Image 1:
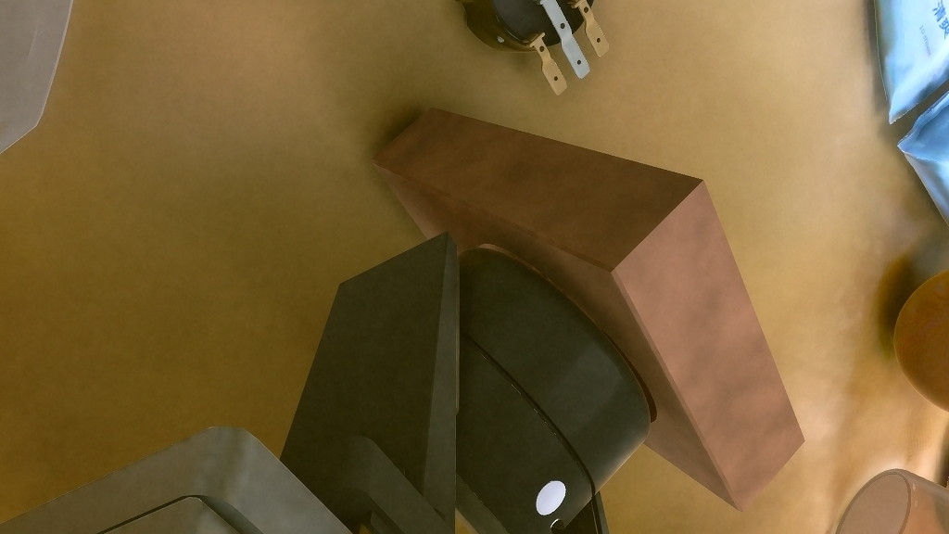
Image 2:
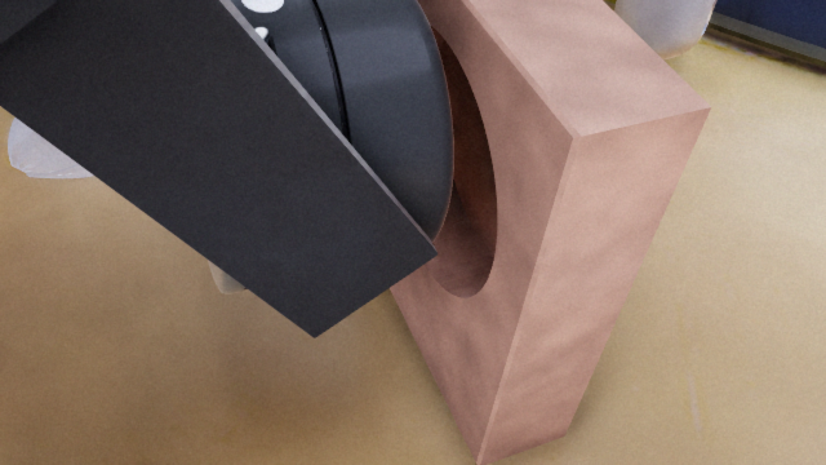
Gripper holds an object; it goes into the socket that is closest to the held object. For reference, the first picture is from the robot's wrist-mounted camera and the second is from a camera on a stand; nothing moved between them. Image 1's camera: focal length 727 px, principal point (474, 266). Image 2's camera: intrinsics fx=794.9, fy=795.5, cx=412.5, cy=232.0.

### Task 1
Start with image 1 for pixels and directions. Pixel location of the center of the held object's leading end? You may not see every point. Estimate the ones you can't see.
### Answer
(557, 337)
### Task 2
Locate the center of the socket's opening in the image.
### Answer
(561, 334)
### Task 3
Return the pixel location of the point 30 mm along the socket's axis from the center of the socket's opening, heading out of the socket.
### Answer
(468, 426)
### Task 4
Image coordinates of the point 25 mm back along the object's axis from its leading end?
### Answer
(475, 418)
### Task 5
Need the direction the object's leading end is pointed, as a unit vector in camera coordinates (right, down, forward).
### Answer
[0.71, -0.65, 0.26]
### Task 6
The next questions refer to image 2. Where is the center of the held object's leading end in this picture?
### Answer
(403, 115)
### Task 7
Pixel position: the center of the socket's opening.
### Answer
(430, 162)
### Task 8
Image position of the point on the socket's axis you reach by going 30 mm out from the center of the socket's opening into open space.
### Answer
(285, 194)
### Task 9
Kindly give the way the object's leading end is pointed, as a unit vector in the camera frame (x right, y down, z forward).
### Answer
[0.93, -0.17, 0.32]
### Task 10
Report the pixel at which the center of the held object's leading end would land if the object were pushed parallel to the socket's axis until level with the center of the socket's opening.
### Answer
(420, 112)
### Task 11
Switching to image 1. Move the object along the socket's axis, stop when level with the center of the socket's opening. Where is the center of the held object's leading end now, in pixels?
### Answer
(568, 326)
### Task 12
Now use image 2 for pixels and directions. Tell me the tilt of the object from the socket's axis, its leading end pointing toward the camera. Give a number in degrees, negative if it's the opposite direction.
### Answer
0
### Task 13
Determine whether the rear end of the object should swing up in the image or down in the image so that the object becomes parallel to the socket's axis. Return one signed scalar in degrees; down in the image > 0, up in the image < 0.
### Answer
3
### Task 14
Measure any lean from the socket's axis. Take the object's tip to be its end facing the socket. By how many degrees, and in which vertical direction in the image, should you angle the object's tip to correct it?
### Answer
3° up
